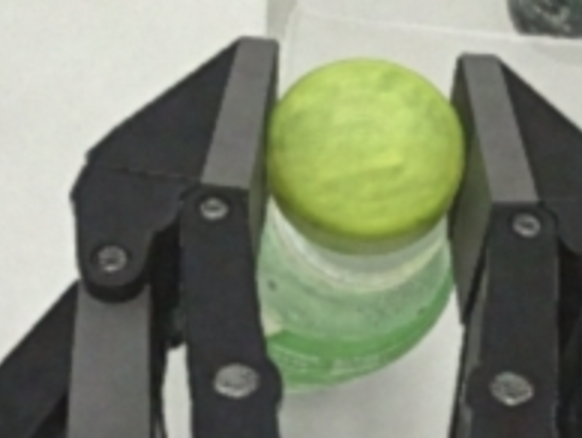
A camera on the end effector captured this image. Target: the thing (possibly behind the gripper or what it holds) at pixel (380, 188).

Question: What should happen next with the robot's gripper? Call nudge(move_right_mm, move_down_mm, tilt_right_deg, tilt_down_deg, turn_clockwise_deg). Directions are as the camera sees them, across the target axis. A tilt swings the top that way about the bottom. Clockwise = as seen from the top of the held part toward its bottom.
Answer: nudge(3.9, 2.3, 10, 1, 0)
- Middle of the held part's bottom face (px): x=362, y=166
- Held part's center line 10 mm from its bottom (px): x=365, y=144
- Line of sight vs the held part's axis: 20 deg
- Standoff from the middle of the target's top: 3 mm
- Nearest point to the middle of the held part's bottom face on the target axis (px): x=385, y=182
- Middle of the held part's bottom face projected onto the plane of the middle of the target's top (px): x=357, y=172
